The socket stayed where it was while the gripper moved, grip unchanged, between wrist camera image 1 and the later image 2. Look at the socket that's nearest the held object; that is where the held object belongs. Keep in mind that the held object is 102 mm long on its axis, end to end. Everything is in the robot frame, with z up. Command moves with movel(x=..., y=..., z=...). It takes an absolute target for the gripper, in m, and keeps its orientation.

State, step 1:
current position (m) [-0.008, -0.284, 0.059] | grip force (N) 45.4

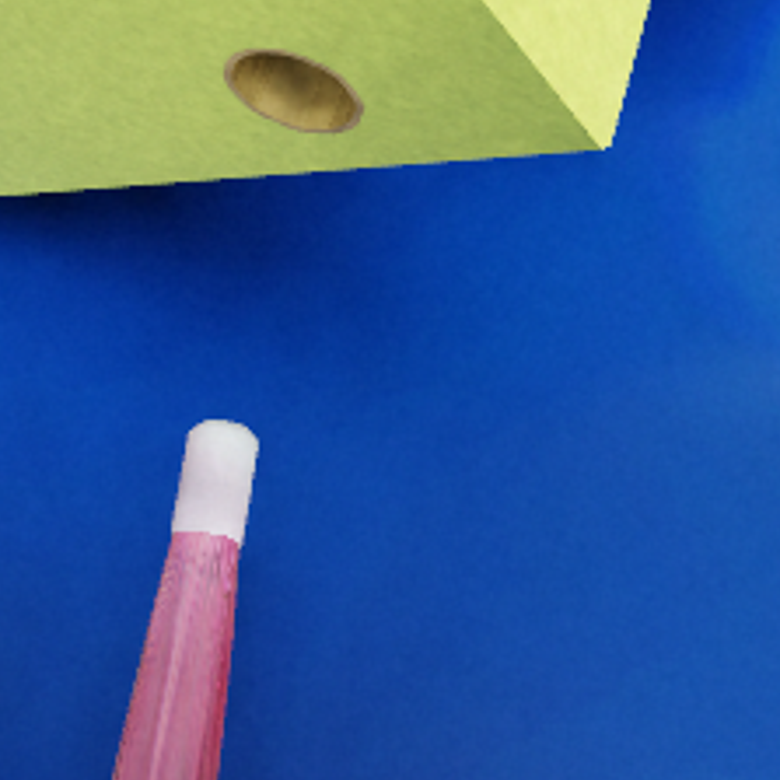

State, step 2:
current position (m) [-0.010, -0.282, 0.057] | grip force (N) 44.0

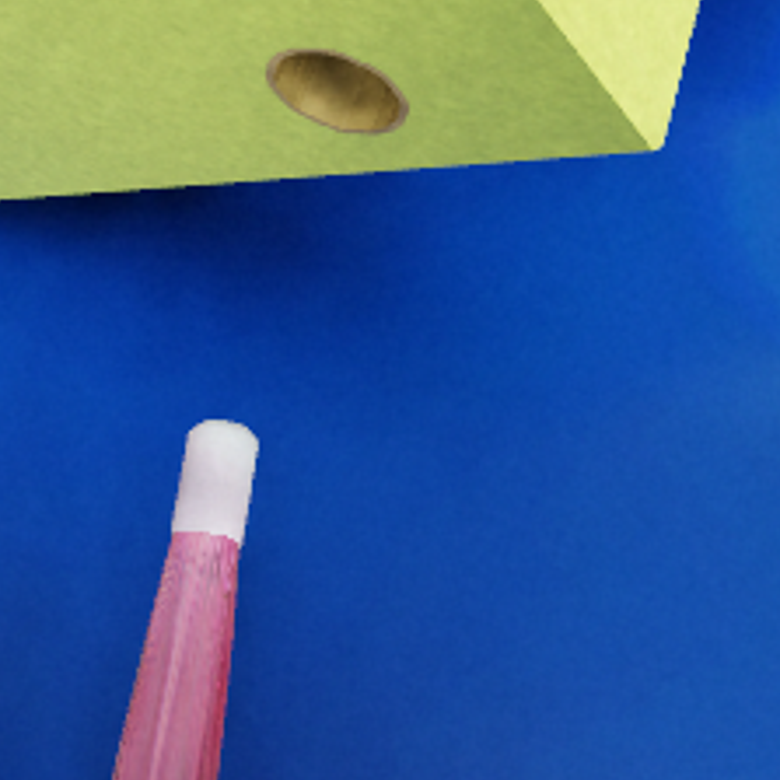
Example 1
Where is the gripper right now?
[-0.010, -0.282, 0.057]
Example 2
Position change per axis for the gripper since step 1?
[-0.002, 0.002, -0.002]
